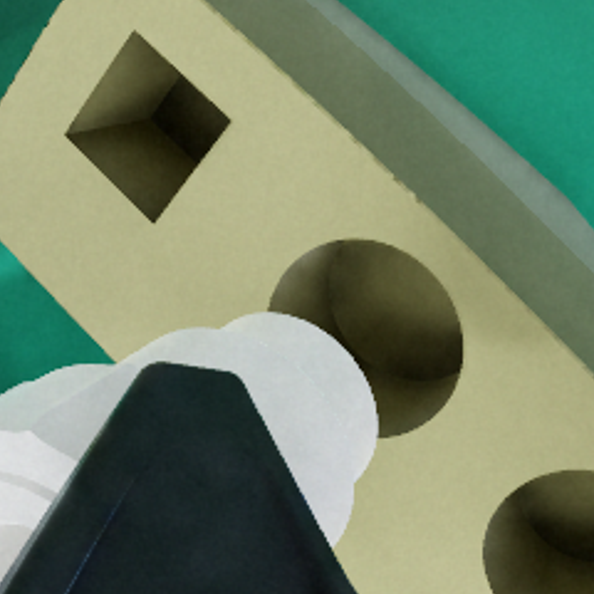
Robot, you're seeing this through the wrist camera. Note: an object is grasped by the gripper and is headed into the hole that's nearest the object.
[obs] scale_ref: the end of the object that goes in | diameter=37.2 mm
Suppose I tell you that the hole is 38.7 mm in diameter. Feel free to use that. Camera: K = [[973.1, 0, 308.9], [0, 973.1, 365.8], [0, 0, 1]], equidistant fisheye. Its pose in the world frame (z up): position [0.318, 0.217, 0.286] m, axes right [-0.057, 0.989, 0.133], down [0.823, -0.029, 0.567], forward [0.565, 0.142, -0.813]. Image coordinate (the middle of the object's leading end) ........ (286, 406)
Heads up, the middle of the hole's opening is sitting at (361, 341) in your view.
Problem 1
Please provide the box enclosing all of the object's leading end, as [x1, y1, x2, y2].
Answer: [201, 311, 379, 494]

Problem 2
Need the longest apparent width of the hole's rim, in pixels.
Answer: 209 px

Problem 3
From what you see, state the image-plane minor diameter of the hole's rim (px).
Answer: 187 px

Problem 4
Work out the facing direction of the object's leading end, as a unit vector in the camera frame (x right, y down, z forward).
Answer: [0.45, -0.37, 0.81]

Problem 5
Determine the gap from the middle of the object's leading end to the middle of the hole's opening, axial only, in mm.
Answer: 38.6 mm

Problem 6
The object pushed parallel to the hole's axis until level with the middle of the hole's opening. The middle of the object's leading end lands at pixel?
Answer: (370, 333)

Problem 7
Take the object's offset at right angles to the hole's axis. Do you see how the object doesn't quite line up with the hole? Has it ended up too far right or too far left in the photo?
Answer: It's ended up too far right.

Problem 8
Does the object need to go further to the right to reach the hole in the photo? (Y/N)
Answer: N

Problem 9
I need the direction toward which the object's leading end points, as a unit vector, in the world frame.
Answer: [0.13, 0.57, -0.81]

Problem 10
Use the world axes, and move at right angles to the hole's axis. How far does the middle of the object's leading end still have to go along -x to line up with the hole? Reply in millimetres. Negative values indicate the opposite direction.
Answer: -2.0

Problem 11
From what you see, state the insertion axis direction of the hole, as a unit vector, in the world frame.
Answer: [0.22, 0.50, -0.84]

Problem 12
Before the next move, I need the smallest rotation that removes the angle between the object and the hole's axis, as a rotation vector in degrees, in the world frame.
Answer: [-4, -4, -3]

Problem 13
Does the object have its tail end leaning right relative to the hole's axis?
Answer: no

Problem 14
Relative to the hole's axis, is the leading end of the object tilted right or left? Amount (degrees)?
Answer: right, 5 deg
